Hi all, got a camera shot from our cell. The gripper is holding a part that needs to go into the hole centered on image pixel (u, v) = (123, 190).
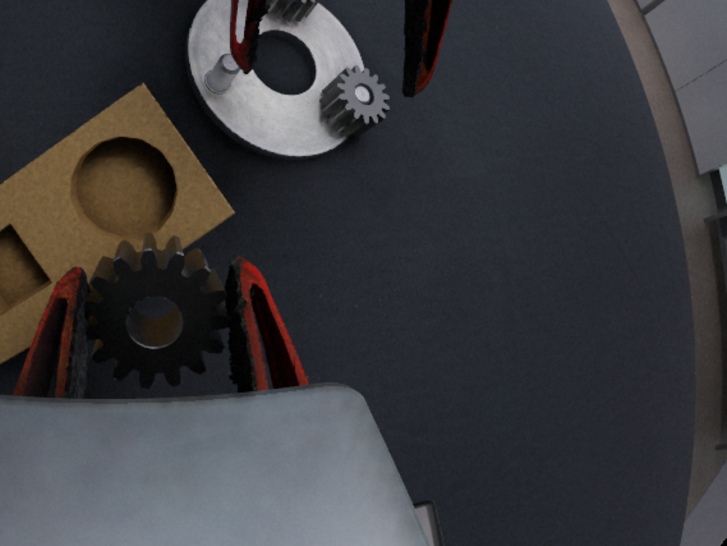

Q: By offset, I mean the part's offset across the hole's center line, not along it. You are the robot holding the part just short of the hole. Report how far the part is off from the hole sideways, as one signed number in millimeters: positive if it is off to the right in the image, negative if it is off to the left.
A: +13.1 mm

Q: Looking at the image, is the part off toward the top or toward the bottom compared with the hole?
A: It's off toward the bottom of the image.

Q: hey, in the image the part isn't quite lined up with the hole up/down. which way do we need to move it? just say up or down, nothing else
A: up
